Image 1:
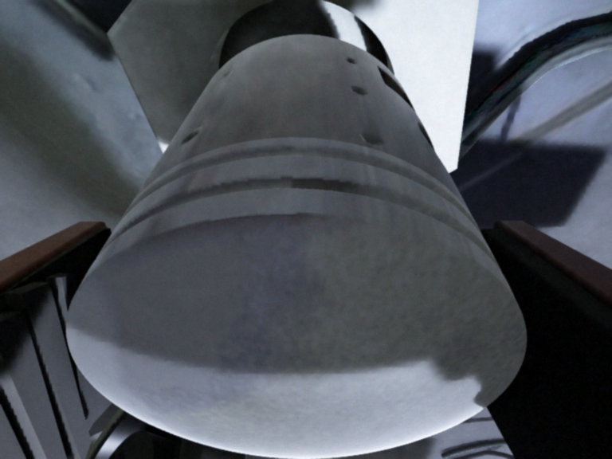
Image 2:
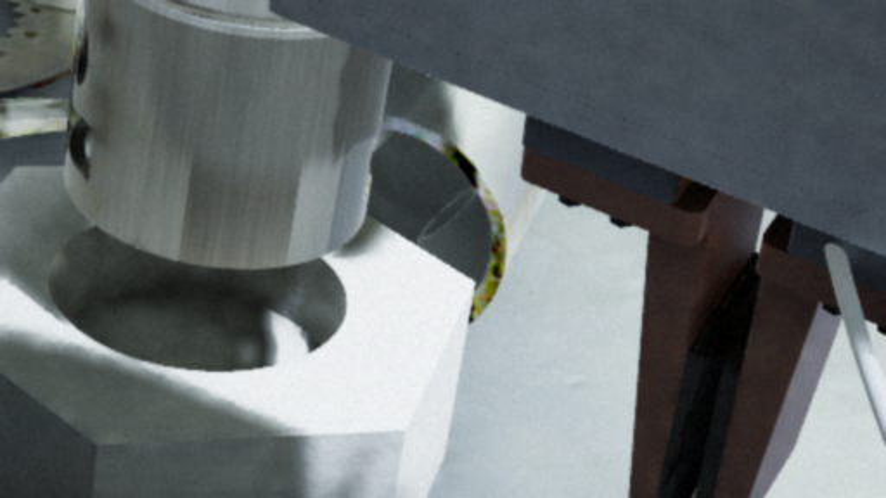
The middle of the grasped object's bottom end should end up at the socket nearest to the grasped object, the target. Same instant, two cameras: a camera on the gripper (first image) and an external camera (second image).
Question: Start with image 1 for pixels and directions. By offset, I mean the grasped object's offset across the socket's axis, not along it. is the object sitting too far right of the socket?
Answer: yes
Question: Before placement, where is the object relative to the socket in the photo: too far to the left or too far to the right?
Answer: It's too far to the right.
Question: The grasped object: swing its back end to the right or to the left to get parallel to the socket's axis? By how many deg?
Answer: left, 1.3 degrees
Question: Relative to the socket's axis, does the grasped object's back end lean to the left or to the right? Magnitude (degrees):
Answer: right, 1.3 degrees
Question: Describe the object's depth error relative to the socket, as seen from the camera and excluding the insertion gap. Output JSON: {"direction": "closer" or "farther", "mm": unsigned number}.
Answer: {"direction": "farther", "mm": 2.2}
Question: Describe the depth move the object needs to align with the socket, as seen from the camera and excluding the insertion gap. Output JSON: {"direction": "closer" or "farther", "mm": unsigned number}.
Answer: {"direction": "closer", "mm": 2.2}
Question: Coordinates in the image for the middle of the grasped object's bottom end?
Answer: [304, 156]
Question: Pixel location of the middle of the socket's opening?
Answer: [300, 109]
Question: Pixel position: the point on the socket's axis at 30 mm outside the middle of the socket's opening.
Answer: [294, 158]
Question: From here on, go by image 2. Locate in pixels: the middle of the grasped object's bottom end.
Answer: [216, 189]
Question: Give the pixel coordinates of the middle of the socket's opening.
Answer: [198, 288]
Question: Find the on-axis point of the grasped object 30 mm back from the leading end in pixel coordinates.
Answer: [236, 48]
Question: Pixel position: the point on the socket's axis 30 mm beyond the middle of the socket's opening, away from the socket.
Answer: [214, 153]
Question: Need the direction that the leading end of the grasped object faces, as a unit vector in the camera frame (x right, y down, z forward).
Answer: [-0.17, 0.85, 0.50]
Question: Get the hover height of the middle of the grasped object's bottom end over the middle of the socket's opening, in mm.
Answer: 24.2 mm
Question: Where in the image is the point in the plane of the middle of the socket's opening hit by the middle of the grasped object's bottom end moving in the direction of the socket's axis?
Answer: [203, 297]
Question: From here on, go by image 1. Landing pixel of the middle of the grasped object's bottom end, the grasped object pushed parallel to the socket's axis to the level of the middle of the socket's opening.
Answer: [307, 116]
